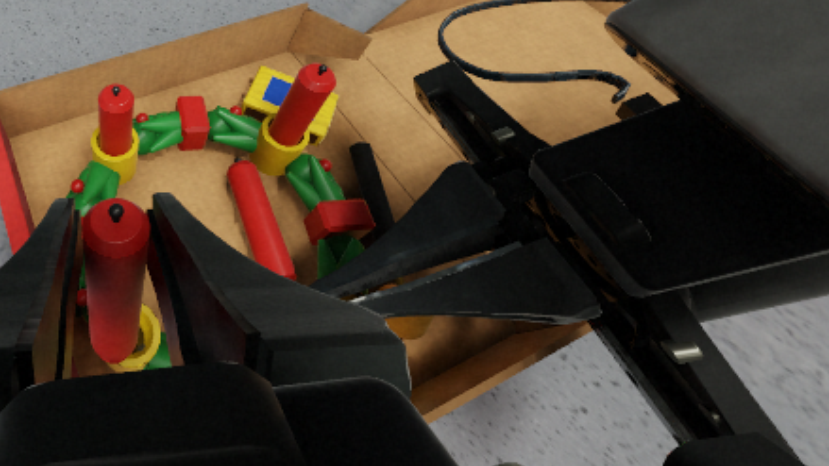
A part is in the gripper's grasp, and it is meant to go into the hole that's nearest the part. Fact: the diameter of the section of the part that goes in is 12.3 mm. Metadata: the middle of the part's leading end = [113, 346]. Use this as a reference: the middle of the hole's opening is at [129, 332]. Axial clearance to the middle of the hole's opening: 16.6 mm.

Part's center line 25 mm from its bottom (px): [114, 316]
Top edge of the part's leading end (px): [114, 328]
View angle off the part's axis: 19°
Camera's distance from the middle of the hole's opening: 19.5 cm
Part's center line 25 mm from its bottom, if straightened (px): [114, 334]
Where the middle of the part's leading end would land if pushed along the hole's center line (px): [113, 352]

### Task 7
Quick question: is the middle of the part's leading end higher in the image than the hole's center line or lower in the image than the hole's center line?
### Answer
Lower

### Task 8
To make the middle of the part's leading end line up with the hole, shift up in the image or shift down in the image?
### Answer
Up

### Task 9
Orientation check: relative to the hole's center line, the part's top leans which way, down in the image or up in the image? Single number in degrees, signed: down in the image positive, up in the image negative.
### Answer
-12

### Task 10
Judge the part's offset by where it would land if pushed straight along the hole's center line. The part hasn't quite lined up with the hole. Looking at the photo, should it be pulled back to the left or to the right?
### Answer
It should be pulled back to the right.

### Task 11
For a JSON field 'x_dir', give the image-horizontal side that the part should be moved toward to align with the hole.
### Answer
right
